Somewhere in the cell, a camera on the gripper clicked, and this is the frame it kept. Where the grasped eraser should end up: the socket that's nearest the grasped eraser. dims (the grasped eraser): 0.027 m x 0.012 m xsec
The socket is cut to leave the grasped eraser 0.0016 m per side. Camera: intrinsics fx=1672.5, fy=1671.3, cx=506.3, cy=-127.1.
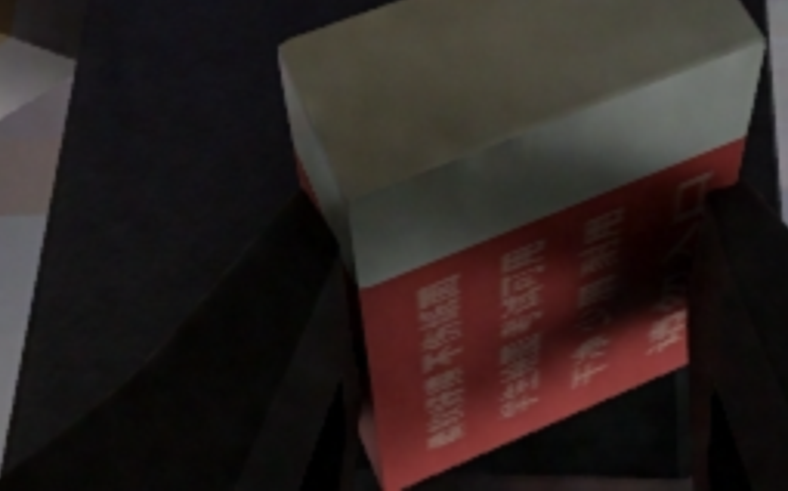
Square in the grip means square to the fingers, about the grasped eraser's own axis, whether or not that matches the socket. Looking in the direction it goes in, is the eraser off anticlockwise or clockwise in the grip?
anticlockwise

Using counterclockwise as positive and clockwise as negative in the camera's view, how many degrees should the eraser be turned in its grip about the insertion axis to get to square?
-26°

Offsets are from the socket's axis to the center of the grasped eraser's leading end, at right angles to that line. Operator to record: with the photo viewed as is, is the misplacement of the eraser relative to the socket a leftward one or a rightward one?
Rightward

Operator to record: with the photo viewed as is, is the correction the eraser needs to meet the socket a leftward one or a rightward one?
Leftward

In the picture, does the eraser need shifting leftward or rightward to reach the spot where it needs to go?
It needs shifting leftward.

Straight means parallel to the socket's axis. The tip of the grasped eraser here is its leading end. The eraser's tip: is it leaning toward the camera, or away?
toward

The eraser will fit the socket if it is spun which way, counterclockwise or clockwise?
clockwise
